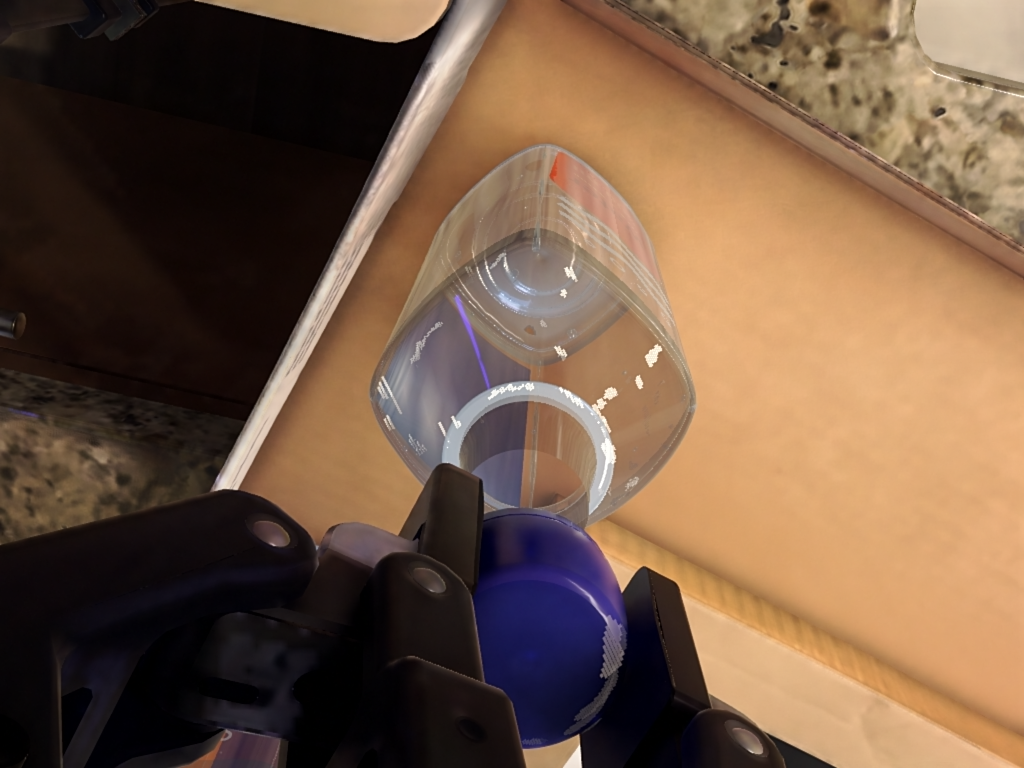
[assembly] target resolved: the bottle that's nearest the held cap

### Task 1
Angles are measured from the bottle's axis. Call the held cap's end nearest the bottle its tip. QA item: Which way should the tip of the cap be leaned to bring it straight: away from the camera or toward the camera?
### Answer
The tip should be leaned 8° toward the camera.
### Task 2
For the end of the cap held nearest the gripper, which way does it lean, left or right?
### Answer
right
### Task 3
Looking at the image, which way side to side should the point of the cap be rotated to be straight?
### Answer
Right
